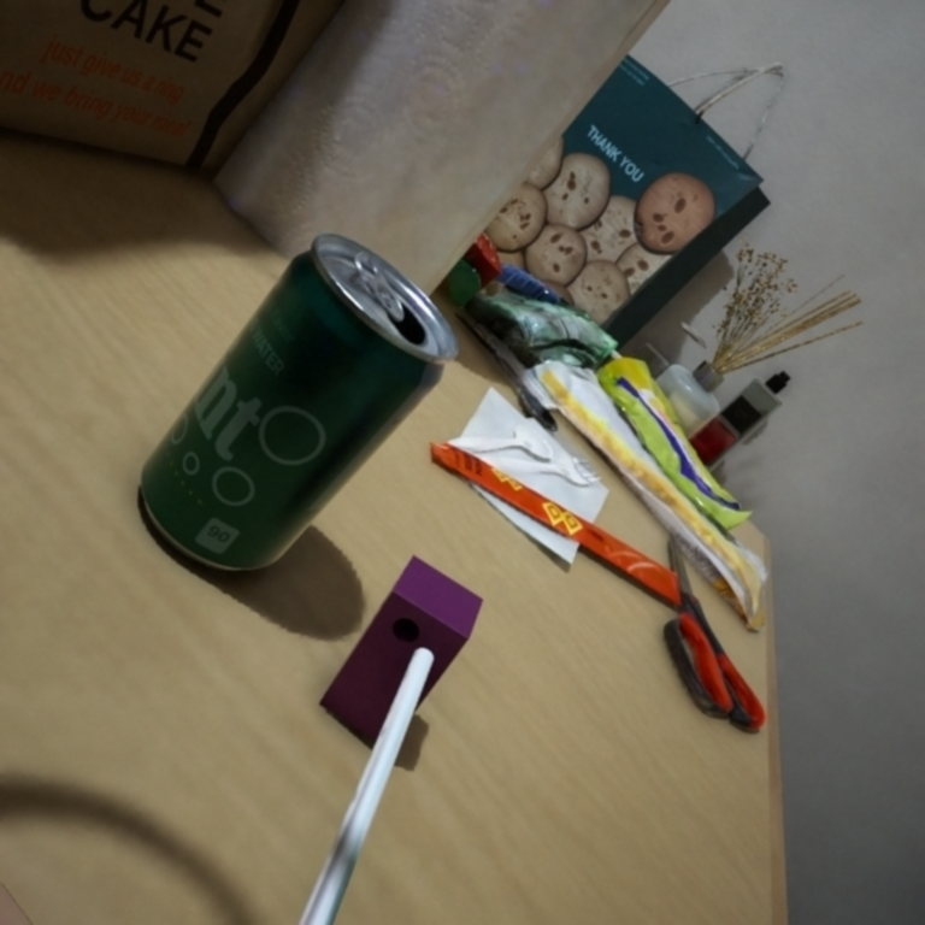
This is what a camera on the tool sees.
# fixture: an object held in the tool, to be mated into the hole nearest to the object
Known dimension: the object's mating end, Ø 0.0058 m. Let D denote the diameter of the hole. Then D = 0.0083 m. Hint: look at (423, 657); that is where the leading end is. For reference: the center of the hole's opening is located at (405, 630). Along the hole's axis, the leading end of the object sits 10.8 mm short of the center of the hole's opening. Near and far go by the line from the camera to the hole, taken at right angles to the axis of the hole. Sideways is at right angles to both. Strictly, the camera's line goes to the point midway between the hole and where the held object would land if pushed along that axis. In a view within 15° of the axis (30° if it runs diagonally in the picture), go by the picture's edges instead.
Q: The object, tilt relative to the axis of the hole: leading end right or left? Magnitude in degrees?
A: 1° left

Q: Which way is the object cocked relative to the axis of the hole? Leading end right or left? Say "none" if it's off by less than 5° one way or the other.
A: none
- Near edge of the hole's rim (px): (410, 619)
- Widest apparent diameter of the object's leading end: 21 px
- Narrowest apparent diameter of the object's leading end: 17 px
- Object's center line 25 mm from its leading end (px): (400, 715)
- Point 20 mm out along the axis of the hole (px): (385, 670)
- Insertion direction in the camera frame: [0.21, -0.34, 0.92]
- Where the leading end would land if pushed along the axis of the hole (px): (432, 635)
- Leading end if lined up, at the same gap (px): (395, 651)
